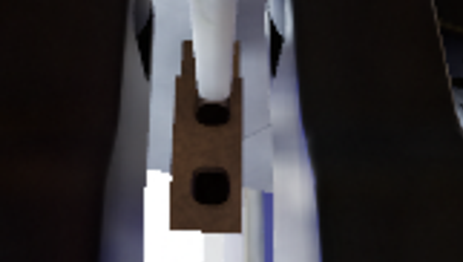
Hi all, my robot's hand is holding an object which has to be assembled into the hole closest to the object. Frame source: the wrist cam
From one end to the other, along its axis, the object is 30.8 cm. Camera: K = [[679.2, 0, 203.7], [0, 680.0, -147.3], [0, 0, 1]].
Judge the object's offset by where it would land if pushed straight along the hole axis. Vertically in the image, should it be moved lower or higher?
Lower
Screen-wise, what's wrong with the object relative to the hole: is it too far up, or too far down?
It's too far up on the screen.
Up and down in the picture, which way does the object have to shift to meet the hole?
Down
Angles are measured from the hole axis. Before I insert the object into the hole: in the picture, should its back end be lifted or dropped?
Dropped
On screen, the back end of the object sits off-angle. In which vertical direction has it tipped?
Up
